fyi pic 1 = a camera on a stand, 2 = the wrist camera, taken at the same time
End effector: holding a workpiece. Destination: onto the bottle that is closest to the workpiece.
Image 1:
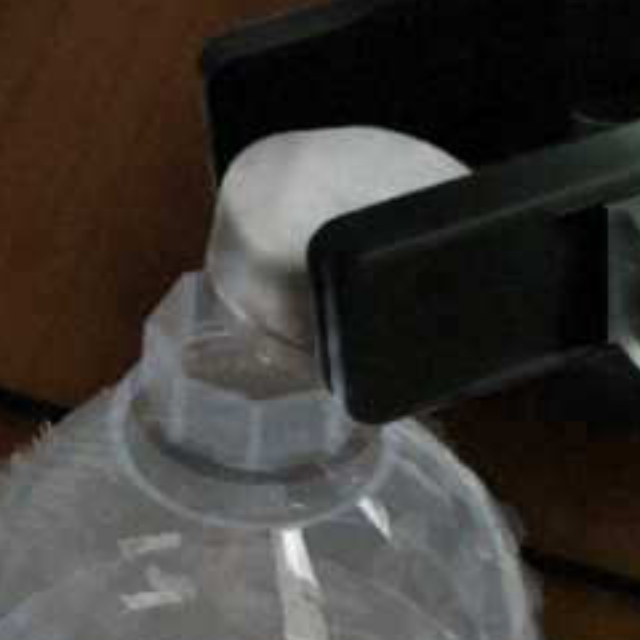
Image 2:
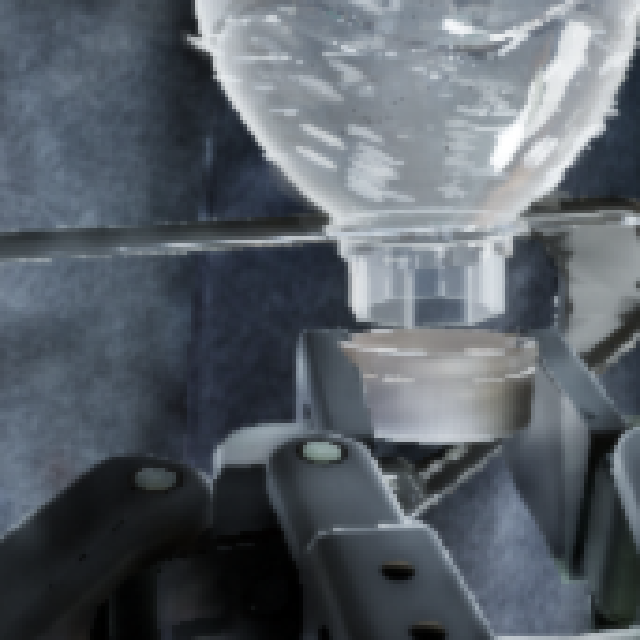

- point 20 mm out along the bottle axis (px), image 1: (274, 174)

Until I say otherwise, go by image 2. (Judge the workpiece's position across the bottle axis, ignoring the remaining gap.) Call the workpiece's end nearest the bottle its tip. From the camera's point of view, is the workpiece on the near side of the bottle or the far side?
The near side.

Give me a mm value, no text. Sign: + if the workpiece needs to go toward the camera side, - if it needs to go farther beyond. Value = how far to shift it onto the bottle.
-8.5
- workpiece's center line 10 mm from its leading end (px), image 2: (435, 410)
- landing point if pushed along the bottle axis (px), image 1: (343, 317)
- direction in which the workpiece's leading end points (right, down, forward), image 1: [-0.12, 0.78, 0.61]
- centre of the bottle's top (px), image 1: (261, 333)
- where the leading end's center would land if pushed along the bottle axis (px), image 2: (437, 323)

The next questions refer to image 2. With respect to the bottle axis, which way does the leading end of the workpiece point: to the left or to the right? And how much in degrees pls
right, 1 deg
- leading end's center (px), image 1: (345, 297)
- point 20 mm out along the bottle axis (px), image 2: (426, 438)
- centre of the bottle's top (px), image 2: (426, 310)
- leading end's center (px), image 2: (437, 341)

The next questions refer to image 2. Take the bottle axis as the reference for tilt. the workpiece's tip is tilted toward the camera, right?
no

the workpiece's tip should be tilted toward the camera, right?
yes
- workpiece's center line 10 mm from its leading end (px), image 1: (361, 214)
